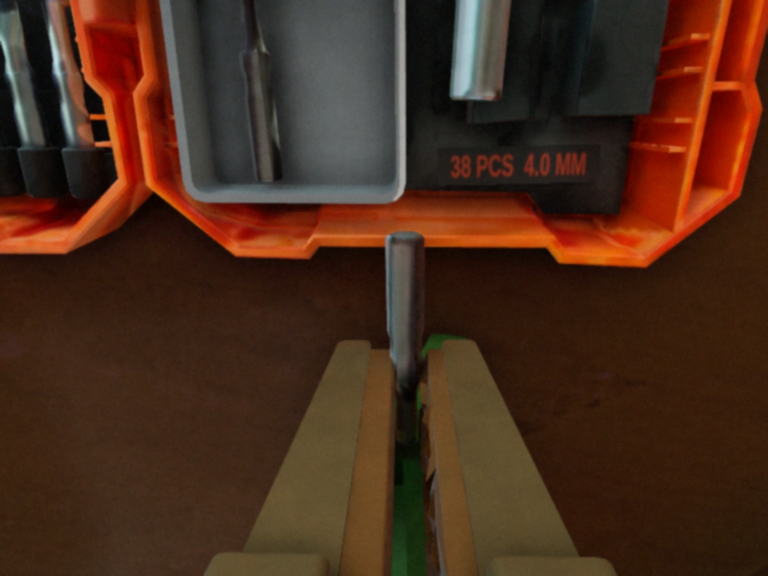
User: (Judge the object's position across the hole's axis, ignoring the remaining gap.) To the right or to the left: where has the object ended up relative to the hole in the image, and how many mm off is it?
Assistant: To the right, 2.2 mm

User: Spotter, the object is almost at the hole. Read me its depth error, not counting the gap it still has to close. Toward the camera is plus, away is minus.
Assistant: -2.9 mm

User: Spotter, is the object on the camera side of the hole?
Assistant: No

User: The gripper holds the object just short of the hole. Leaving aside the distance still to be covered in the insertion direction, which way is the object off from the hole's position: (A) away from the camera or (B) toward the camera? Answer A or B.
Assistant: A
